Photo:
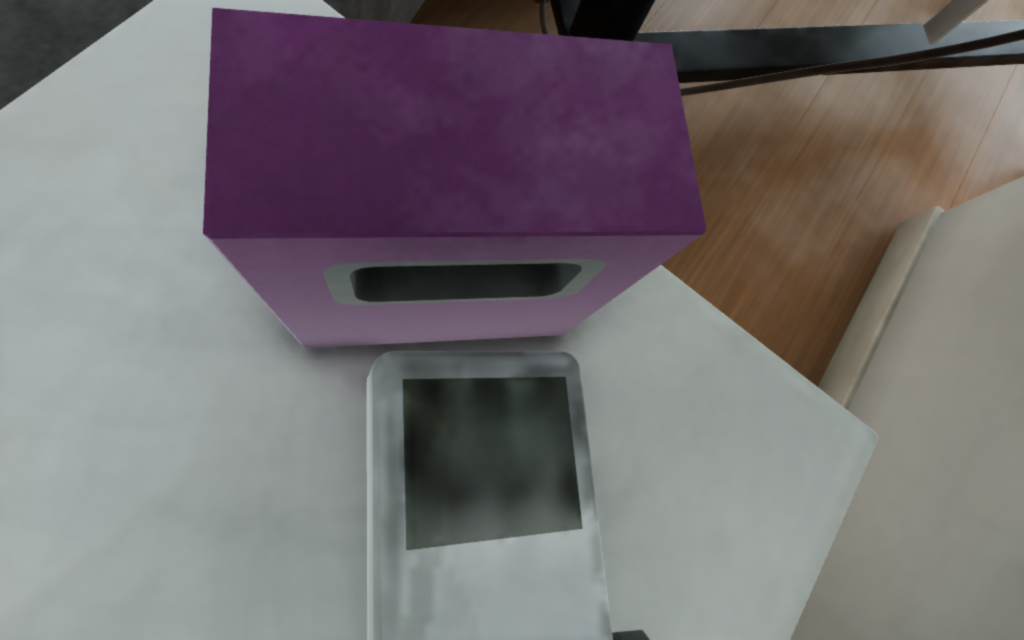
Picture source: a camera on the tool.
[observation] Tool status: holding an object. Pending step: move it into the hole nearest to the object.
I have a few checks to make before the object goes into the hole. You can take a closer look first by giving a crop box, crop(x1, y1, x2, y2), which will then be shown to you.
crop(90, 30, 700, 640)
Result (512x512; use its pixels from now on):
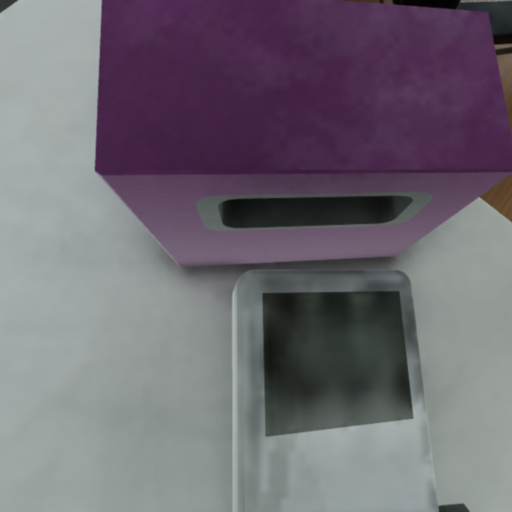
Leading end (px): (322, 275)
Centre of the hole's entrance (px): (316, 212)
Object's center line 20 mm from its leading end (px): (327, 359)
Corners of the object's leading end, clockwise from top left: (241, 266), (410, 267), (384, 282), (235, 283)
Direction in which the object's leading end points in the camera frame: [-0.08, -0.95, 0.29]
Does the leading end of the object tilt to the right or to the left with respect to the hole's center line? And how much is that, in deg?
Right, 0.9 degrees
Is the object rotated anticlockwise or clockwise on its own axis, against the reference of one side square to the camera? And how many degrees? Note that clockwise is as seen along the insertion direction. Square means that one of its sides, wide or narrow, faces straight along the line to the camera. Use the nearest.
Clockwise, 16.0 degrees
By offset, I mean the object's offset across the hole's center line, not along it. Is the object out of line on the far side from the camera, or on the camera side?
On the camera side, 2 mm.
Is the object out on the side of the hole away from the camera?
No
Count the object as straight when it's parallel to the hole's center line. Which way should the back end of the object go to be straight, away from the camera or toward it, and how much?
Away from the camera, 3.6 degrees.
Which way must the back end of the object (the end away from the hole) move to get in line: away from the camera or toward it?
Away from the camera
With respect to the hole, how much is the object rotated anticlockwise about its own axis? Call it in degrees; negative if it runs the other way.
-7.7
